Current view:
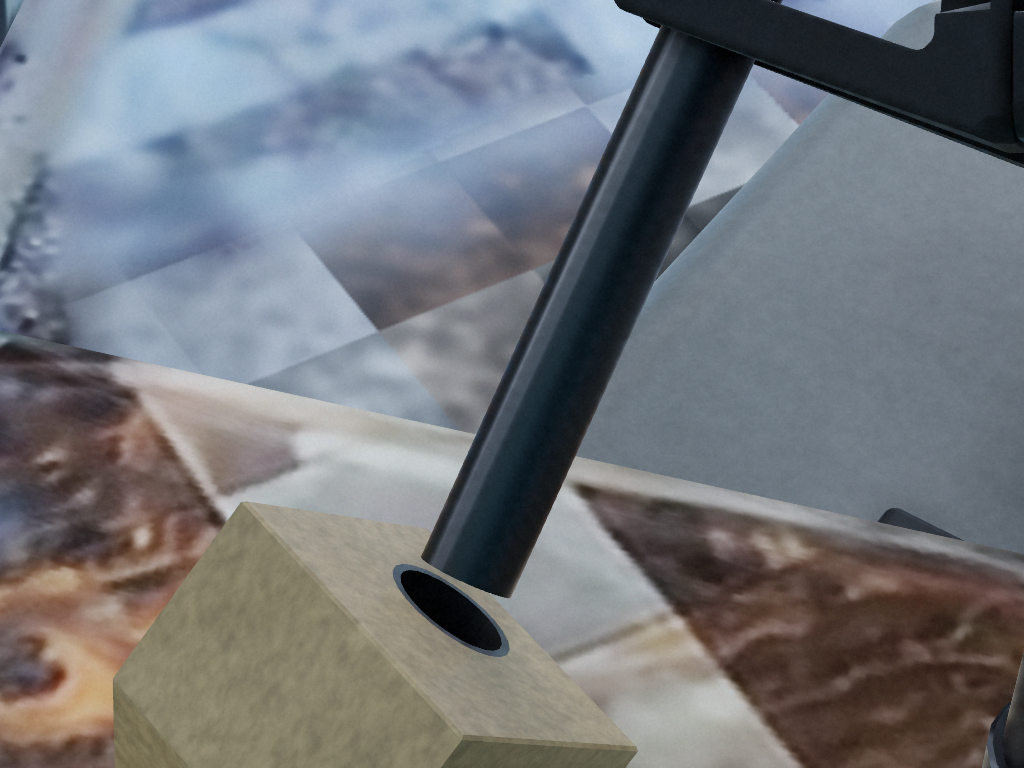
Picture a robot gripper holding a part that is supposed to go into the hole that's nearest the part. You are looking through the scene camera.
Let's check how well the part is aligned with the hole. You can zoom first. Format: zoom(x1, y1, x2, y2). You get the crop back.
zoom(300, 220, 760, 680)
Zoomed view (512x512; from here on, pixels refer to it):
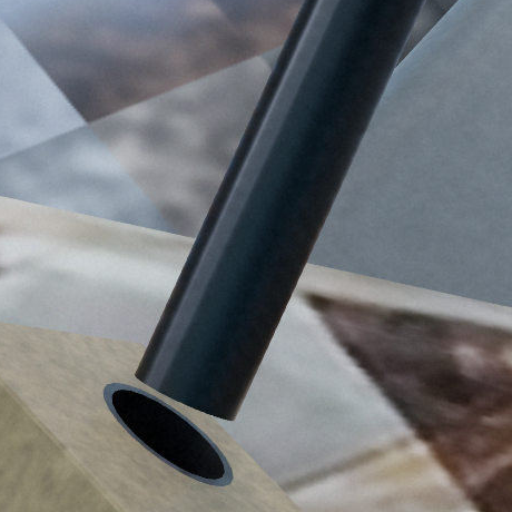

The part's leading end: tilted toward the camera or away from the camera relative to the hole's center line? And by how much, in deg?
11° toward

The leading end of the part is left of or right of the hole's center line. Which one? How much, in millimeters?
1 mm left

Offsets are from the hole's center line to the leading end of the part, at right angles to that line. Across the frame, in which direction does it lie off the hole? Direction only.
left

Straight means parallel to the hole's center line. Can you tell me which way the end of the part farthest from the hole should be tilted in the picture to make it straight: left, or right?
Right

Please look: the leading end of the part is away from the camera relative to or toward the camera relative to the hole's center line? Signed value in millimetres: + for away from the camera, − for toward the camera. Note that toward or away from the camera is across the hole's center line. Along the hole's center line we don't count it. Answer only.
4

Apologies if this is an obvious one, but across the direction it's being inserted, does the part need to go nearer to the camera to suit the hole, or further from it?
nearer

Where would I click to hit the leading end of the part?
[184, 397]

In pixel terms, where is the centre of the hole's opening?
[168, 434]

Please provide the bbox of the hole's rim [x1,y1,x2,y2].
[111, 389, 224, 479]

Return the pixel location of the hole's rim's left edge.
[113, 392]

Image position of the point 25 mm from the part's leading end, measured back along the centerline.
[249, 254]

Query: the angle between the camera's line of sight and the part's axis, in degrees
83

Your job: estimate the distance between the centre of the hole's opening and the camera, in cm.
66.2 cm

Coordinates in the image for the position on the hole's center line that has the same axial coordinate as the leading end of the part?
[187, 409]

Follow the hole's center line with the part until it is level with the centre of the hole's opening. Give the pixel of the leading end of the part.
[166, 422]
